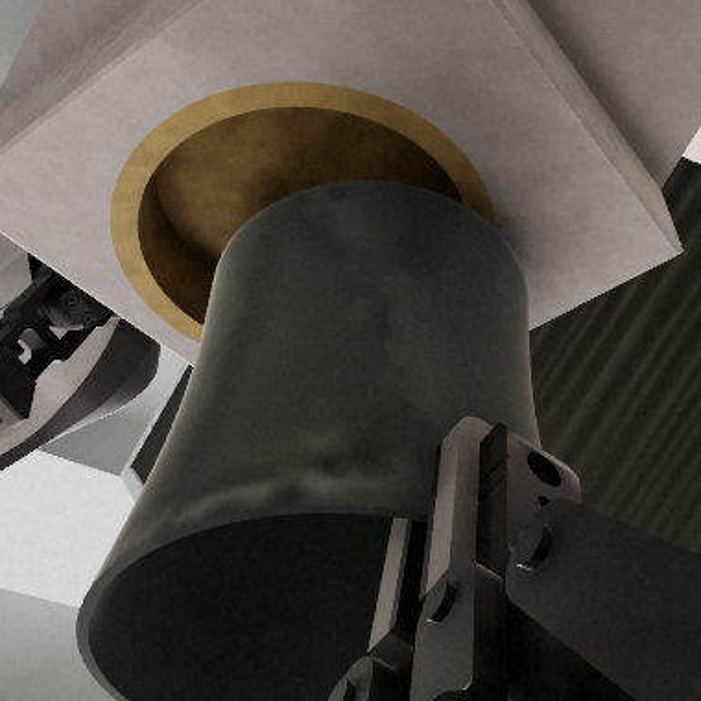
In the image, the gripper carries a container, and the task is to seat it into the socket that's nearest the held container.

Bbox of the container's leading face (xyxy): [217, 177, 524, 405]
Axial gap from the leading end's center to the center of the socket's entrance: 4.0 mm
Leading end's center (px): (372, 303)
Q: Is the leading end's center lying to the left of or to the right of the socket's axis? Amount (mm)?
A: Right, 17.1 mm
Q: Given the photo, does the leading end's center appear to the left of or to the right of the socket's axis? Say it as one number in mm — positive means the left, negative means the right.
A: -17.1
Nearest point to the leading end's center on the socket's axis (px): (306, 256)
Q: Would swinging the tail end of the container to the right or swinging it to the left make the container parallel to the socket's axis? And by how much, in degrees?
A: Right, 2.4°
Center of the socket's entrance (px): (307, 246)
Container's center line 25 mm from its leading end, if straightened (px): (372, 377)
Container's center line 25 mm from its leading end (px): (368, 373)
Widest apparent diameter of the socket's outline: 333 px
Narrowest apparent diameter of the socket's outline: 247 px
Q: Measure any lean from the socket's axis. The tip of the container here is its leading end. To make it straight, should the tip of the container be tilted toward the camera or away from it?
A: The tip should be tilted 2.5° toward the camera.
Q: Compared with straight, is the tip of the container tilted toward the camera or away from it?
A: The tip is tilted 2.5° away from the camera.
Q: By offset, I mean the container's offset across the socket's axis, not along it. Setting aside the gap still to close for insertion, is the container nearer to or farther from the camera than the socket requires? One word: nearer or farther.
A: farther
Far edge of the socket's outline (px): (306, 355)
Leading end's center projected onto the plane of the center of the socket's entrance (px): (372, 293)
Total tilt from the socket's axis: 3.4°
